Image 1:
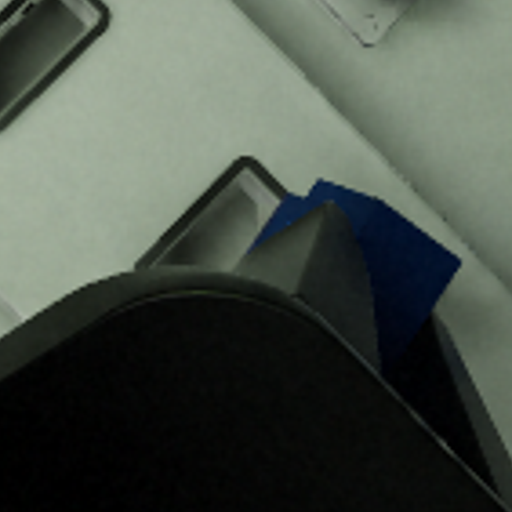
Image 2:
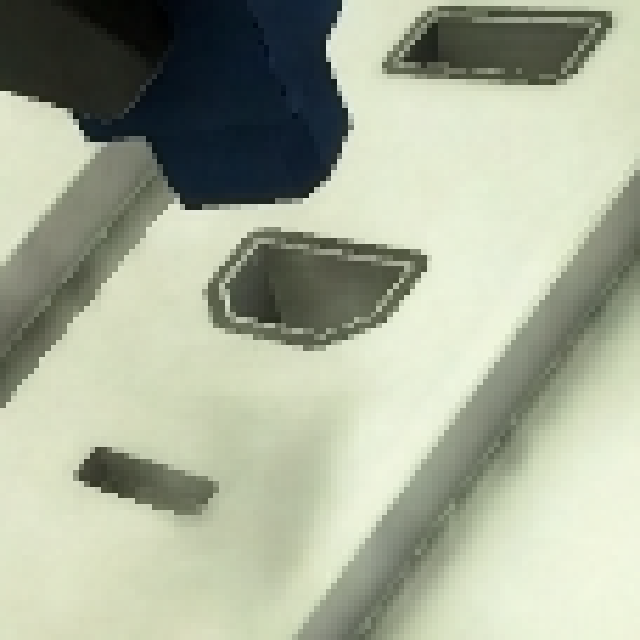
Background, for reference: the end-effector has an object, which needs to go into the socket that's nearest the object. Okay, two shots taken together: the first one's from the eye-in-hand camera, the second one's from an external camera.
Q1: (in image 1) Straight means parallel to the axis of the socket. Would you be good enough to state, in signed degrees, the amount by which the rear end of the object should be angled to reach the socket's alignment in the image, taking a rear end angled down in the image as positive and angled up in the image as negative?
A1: -8°
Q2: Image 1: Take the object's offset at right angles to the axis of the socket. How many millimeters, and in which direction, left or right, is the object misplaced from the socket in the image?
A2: 2.5 mm, right
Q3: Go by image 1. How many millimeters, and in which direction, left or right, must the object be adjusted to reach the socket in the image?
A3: 2.5 mm, left
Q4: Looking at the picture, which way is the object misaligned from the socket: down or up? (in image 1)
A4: Down
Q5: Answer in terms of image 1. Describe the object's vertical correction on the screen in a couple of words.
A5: Move it up
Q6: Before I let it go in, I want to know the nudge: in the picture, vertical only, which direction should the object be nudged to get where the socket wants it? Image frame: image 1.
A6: Up
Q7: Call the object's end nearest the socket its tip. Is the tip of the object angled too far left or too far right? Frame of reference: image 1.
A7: Too far left
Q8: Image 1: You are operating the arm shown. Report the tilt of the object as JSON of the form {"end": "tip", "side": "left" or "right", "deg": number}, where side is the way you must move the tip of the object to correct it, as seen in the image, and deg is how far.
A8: {"end": "tip", "side": "right", "deg": 6}
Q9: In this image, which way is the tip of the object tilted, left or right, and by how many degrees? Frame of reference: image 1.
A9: Left, 6 degrees
